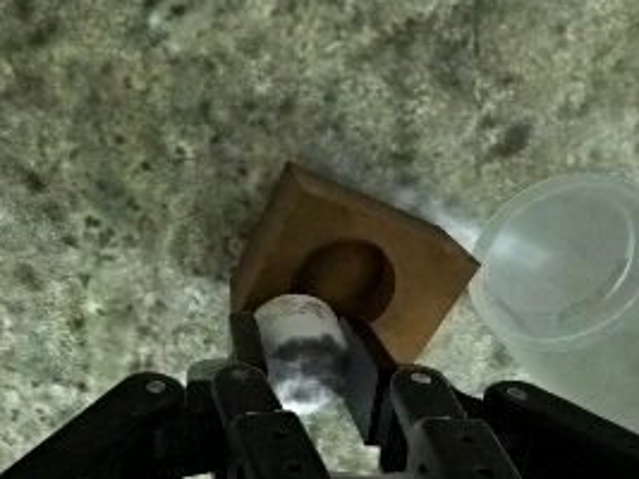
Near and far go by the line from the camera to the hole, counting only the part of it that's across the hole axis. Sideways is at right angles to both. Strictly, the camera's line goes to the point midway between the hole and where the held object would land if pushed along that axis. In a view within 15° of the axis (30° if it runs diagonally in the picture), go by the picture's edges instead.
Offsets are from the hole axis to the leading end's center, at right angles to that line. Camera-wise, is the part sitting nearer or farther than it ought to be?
farther

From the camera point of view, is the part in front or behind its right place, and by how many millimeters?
Behind, 8.3 mm

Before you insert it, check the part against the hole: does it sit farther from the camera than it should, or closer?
Farther

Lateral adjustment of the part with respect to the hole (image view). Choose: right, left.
Right

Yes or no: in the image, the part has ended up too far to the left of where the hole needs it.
Yes

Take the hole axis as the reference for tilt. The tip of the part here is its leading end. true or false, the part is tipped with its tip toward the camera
true

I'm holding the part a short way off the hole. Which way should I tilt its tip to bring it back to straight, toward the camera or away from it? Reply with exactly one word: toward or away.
away

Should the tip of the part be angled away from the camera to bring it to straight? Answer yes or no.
yes
